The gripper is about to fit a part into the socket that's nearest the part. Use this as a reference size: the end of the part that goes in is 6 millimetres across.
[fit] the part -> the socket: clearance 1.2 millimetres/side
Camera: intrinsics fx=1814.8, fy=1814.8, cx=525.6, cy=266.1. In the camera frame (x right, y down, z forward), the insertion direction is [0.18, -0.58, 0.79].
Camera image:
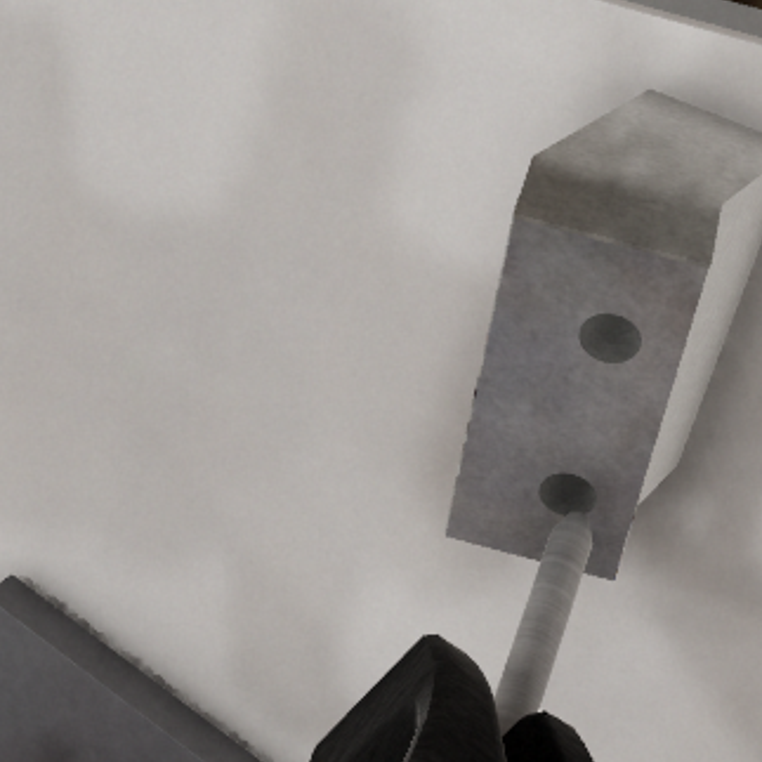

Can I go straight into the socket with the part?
No. Swing the part's back end 4 deg right and 8 deg closer to the camera, pivoting on its leading end. Move the part 2.2 mm left. Then slide it straight in.
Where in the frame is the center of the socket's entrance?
[567, 495]
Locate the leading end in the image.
[578, 516]
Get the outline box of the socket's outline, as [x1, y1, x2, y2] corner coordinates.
[538, 473, 596, 516]
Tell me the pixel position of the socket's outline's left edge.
[539, 488]
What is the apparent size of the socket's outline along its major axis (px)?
59 px
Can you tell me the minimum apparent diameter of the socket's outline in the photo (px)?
42 px
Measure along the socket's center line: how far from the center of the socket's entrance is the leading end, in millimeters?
3.6 mm
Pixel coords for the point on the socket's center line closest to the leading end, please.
[563, 512]
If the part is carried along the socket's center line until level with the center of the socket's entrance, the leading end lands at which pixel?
[582, 499]
